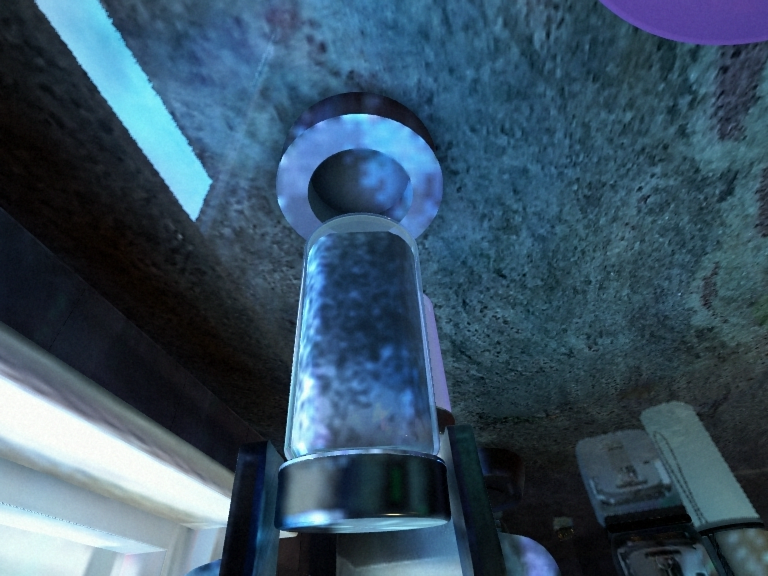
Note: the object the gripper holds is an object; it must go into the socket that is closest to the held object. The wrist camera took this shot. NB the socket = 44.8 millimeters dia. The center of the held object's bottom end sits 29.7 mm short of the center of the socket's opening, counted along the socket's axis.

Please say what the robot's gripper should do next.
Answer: Tilt the object's back end 8° toward the camera, pivoting on its leading end. Shift the object 3.2 mm toward the camera. Then push it straight in.
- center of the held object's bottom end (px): (361, 249)
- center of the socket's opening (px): (360, 197)
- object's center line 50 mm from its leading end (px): (362, 371)
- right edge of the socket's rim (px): (412, 196)
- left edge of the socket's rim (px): (307, 197)
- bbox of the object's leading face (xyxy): [306, 210, 415, 280]
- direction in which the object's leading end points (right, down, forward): [-0.04, -0.82, 0.57]
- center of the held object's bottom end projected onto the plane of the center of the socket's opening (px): (360, 203)
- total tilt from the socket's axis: 8°
